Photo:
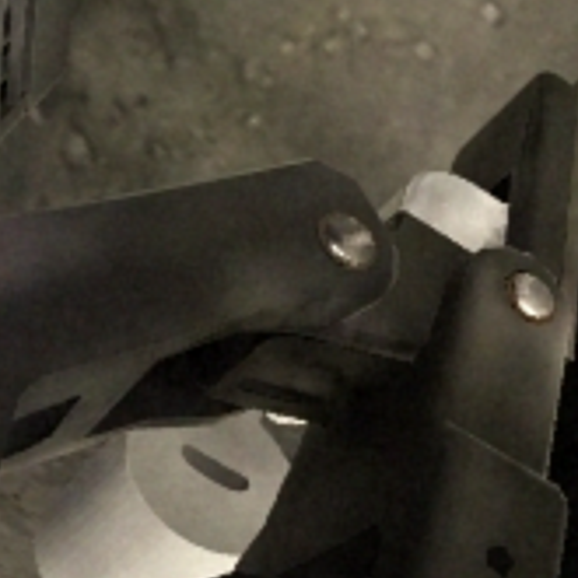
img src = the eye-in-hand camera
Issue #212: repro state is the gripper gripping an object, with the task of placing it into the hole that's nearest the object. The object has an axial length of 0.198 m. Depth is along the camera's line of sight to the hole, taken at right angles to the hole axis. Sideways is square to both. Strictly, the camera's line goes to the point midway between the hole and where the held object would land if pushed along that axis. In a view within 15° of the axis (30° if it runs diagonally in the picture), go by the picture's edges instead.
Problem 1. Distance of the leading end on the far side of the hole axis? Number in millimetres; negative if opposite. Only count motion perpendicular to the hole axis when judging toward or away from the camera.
3.6

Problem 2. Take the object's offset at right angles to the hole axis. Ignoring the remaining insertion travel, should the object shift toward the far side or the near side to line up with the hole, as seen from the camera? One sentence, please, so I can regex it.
It should shift toward the near side.
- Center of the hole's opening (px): (214, 470)
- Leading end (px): (273, 416)
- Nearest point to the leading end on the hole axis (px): (262, 426)
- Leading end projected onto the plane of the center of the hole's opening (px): (225, 461)
